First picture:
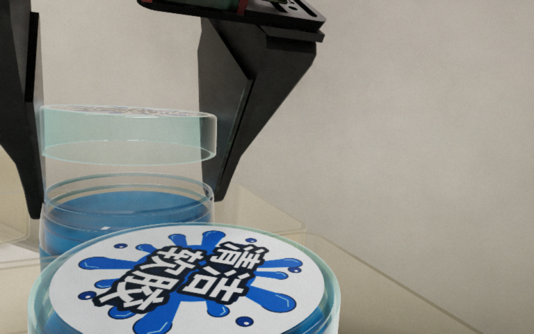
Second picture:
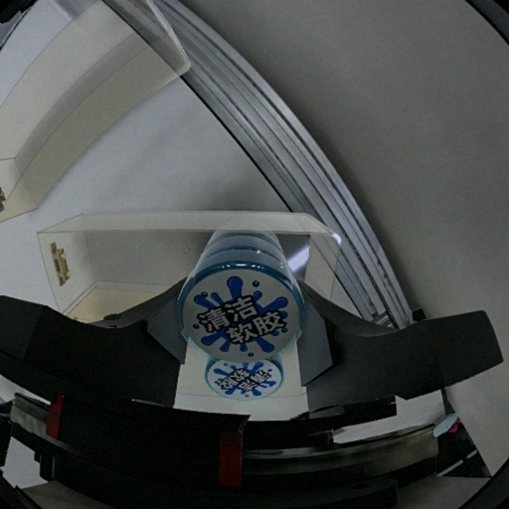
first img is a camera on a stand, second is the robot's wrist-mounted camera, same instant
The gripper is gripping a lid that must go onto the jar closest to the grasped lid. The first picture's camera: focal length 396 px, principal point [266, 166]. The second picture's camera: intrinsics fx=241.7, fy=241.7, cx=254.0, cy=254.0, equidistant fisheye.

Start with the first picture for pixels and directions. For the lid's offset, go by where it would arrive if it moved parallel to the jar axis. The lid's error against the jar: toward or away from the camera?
Away
